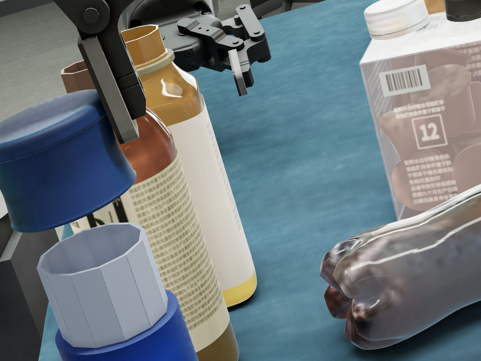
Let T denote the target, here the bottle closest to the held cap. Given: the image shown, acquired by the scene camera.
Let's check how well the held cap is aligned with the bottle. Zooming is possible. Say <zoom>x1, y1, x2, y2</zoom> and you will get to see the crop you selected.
<zoom>0, 71, 290, 361</zoom>
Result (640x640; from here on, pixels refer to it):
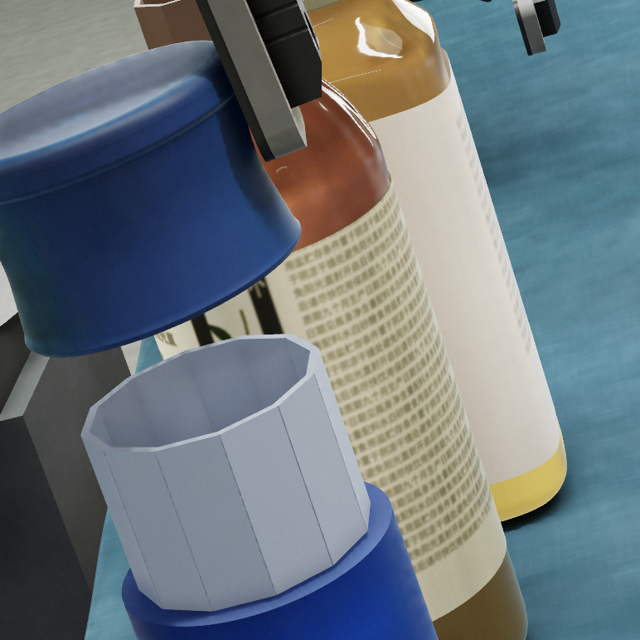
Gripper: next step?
Tilt the held cap's rear end 4° right and 3° to the near side, pivoting on its lower end. Move the held cap 3.4 mm to the near side. Then slide it straight on.
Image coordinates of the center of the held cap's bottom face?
(165, 286)
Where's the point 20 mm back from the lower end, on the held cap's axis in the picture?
(114, 172)
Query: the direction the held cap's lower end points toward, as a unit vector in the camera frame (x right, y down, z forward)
[0.35, 0.89, 0.30]
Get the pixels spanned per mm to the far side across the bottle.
2.3
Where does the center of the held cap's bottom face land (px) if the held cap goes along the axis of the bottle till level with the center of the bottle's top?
(199, 383)
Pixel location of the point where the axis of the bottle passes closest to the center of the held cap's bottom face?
(166, 293)
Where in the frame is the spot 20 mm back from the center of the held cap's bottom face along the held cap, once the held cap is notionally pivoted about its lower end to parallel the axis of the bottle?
(124, 171)
